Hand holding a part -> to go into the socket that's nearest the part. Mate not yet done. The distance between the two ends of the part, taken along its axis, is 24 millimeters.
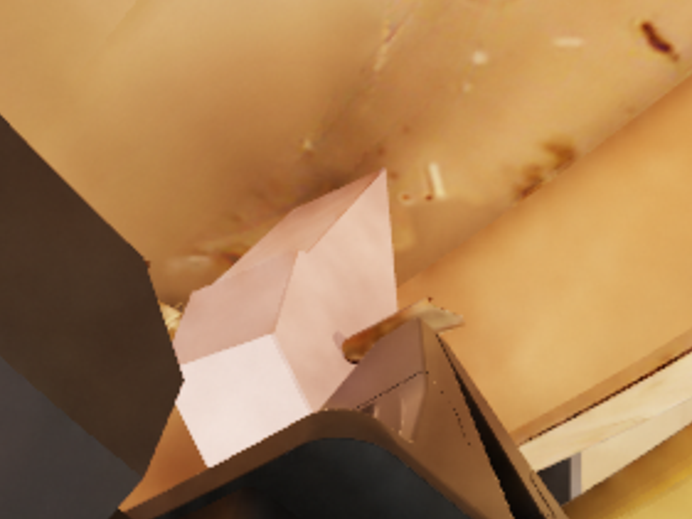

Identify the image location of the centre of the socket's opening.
[346, 349]
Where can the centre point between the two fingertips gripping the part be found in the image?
[416, 338]
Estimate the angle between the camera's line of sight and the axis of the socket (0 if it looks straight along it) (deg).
57
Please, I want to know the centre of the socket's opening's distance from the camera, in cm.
17.6 cm
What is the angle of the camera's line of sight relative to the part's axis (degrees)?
69
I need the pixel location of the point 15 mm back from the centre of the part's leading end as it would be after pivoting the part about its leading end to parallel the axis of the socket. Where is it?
[409, 327]
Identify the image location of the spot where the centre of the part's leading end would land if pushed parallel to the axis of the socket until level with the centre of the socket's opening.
[339, 352]
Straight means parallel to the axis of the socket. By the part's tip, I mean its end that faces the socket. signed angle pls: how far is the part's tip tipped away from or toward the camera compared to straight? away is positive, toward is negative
-12°
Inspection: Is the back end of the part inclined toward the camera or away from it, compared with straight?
The back end is inclined 12° away from the camera.
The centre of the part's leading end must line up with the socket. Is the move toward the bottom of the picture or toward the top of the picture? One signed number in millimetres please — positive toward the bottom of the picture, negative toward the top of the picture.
0
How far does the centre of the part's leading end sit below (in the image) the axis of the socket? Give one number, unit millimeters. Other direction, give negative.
0
